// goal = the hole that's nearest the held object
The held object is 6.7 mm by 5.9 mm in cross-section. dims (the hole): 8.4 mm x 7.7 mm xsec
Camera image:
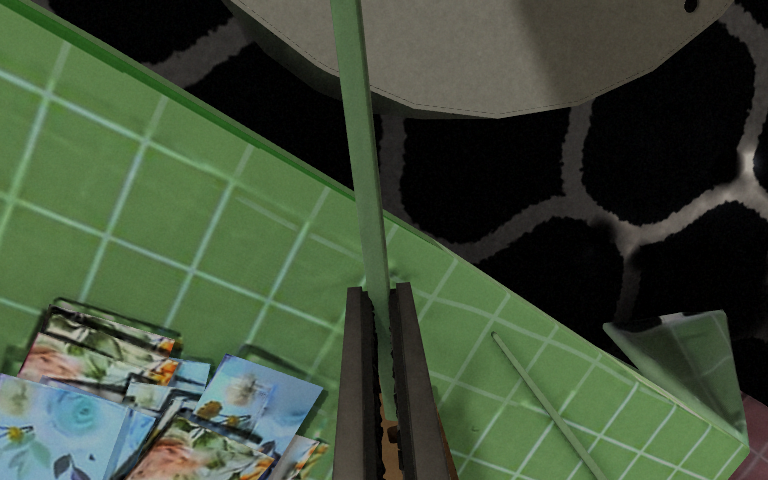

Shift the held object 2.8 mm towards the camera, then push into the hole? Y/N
No. That move goes the wrong way. Tilt the held object's rear end 2 degrees towards the camera, pivoting on its leading end. Roll it 20 degrees counterclockwise, as seen from its rear end. Shift the held object 2.8 mm away from the camera. Then push it straight in.
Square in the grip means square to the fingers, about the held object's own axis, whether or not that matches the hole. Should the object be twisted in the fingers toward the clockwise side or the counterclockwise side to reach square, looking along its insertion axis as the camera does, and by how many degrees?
the counterclockwise side, 12 degrees
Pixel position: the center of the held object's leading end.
(393, 414)
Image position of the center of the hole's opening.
(396, 434)
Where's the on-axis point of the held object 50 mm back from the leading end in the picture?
(386, 350)
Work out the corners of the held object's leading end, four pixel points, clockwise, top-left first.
(386, 406), (402, 408), (400, 422), (384, 420)
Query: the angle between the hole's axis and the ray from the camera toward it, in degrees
19 degrees
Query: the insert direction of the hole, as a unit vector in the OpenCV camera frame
[0.05, 0.69, 0.72]
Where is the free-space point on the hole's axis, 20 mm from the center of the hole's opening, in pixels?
(395, 417)
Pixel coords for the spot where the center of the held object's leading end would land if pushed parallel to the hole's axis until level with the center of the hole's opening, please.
(395, 440)
